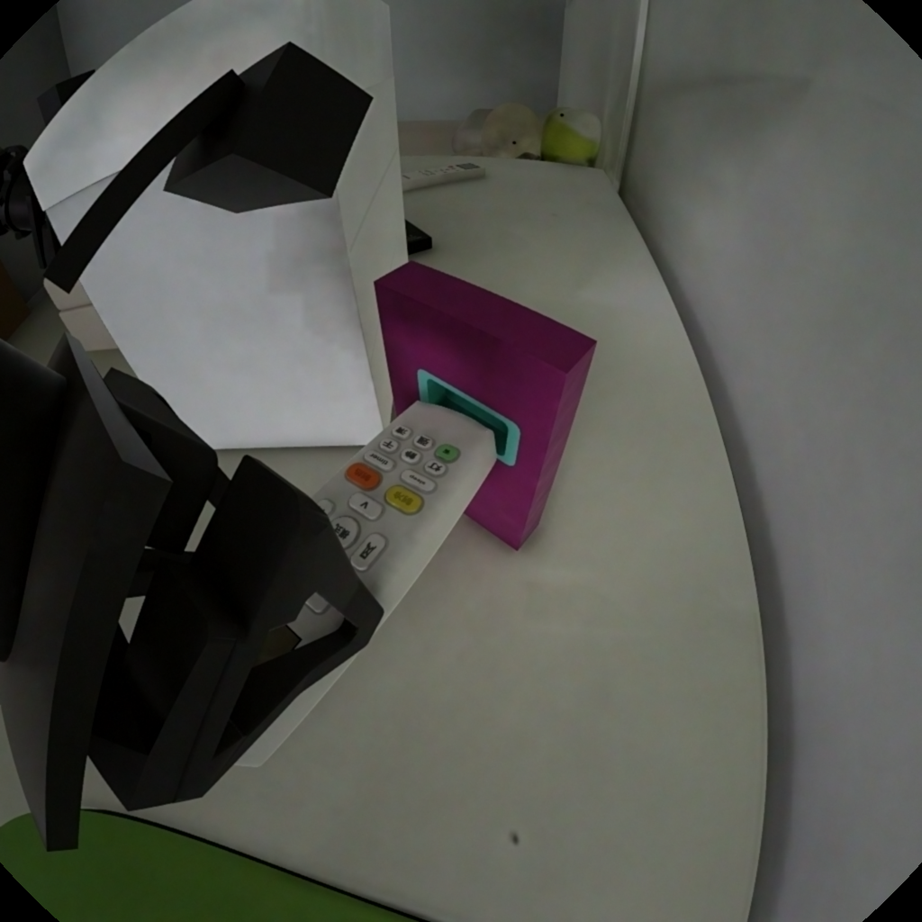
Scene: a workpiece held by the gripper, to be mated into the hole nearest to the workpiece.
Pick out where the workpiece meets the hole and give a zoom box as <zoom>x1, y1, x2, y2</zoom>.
<zoom>110, 260, 620, 770</zoom>
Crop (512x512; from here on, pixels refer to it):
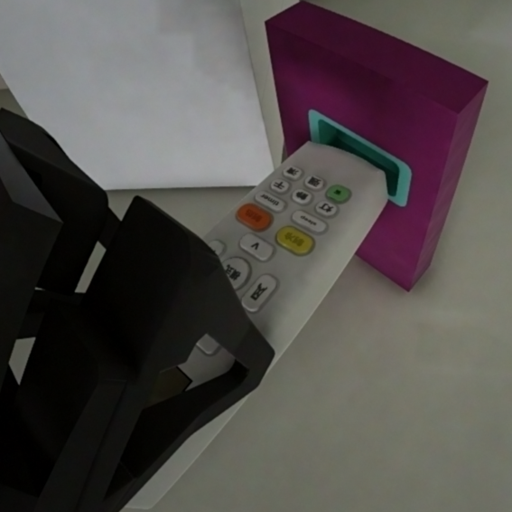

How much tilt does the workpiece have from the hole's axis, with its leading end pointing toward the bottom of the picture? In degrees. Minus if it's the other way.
-4

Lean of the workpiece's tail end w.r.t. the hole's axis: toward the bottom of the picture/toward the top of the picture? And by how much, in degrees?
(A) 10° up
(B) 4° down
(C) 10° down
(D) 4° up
B

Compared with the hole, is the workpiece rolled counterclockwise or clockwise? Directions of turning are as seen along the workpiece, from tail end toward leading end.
Counterclockwise

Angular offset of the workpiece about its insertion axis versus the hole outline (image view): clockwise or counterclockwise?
counterclockwise

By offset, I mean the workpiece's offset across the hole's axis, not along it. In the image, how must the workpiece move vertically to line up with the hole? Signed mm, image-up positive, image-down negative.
+1 mm

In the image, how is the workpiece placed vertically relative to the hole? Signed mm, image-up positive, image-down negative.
-1 mm

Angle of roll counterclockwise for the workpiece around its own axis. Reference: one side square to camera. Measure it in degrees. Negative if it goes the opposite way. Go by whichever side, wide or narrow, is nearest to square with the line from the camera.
35
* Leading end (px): [351, 166]
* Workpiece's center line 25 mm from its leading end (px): [313, 208]
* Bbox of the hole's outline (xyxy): [317, 116, 400, 199]
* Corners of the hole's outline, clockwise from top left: [317, 116], [400, 165], [395, 199], [320, 151]
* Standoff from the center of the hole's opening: 5 mm
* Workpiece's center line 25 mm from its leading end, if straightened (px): [309, 205]
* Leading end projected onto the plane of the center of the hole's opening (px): [358, 159]
